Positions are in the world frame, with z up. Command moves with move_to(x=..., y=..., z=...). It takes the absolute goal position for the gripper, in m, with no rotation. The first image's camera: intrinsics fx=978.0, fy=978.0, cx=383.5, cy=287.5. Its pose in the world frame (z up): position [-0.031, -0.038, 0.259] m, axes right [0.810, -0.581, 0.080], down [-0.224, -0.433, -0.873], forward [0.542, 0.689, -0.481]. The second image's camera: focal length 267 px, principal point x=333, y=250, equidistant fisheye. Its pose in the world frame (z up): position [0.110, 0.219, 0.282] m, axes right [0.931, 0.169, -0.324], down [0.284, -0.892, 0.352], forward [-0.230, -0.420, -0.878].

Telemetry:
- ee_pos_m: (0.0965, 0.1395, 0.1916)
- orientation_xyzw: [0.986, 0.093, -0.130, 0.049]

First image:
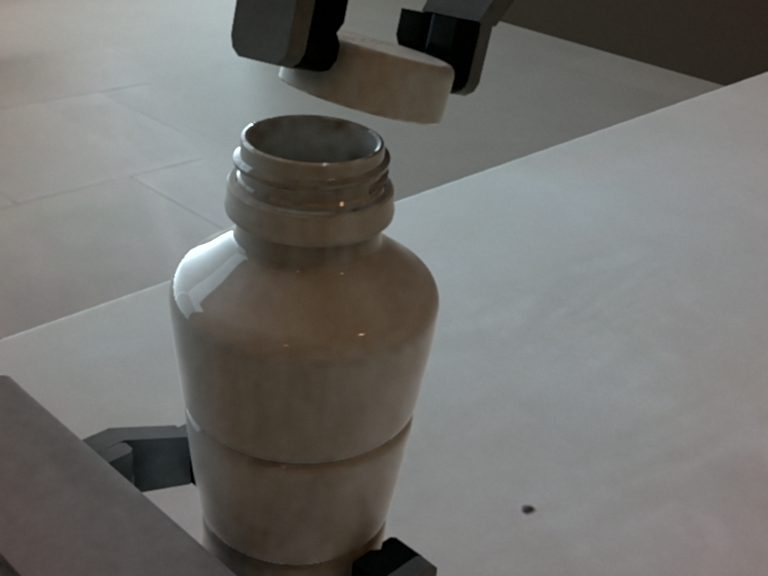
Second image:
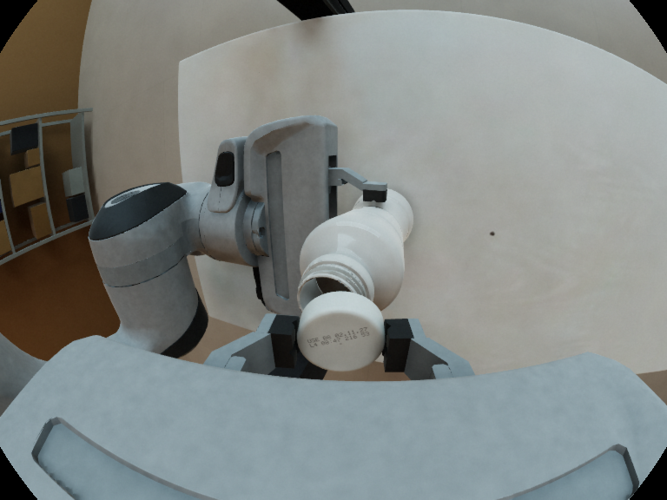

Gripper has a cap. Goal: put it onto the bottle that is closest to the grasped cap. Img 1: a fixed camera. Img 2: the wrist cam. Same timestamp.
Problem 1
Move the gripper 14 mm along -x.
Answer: move_to(x=0.0825, y=0.1395, z=0.1916)
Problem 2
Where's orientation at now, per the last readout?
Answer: [0.986, 0.093, -0.130, 0.049]
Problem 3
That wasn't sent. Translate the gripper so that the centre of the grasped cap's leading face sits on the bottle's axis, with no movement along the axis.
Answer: move_to(x=0.0856, y=0.1418, z=0.1916)
